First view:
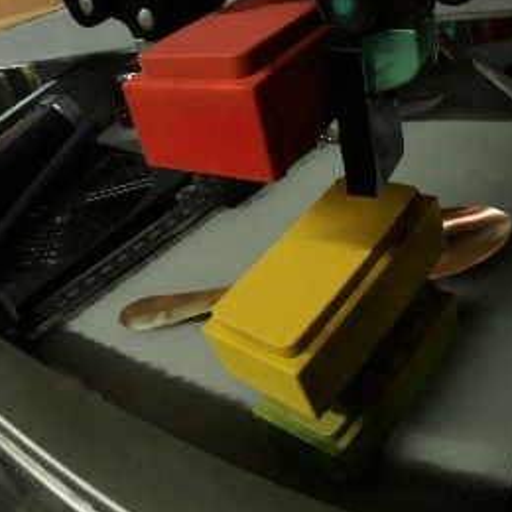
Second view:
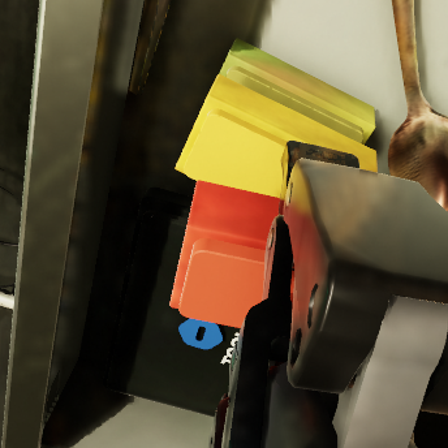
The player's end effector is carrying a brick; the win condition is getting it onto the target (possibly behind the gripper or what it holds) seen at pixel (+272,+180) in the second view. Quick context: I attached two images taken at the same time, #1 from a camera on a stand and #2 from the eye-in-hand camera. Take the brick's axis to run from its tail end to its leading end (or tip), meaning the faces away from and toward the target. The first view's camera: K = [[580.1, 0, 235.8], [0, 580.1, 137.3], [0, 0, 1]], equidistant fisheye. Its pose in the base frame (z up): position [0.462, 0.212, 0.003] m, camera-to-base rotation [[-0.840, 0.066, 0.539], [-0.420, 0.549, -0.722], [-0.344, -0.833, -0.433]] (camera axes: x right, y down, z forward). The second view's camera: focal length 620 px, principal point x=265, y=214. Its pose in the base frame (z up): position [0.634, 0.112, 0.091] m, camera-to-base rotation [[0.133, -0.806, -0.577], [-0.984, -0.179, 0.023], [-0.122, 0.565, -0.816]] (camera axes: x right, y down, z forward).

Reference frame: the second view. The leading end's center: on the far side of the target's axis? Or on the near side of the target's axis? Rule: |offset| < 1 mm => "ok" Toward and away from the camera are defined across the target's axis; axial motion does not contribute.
Near side
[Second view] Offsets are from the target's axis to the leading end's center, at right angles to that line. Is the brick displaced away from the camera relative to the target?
No
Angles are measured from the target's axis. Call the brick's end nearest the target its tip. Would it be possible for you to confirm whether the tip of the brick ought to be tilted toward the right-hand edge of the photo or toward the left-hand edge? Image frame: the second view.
It ought to be tilted toward the right-hand edge.
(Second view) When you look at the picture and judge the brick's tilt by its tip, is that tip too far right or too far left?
The tip is too far left.
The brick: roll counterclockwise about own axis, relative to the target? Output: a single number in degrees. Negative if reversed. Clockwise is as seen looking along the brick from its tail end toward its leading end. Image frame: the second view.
11
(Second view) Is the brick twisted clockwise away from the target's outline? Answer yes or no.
No
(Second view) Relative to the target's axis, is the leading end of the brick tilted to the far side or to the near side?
Near side
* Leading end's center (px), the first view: x=285, y=104
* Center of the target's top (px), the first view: x=320, y=248
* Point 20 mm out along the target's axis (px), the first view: x=296, y=184
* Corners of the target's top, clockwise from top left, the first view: x=342, y=171, x=424, y=186, x=287, y=351, x=204, y=311
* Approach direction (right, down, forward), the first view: [0.34, 0.83, 0.43]
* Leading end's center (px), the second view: x=295, y=244
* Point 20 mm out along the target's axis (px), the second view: x=265, y=213
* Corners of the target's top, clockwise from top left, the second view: x=208, y=109, x=369, y=187, x=329, y=243, x=179, y=174
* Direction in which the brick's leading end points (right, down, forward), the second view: [0.05, -0.66, 0.75]
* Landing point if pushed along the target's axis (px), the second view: x=304, y=181
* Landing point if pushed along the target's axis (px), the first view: x=326, y=220
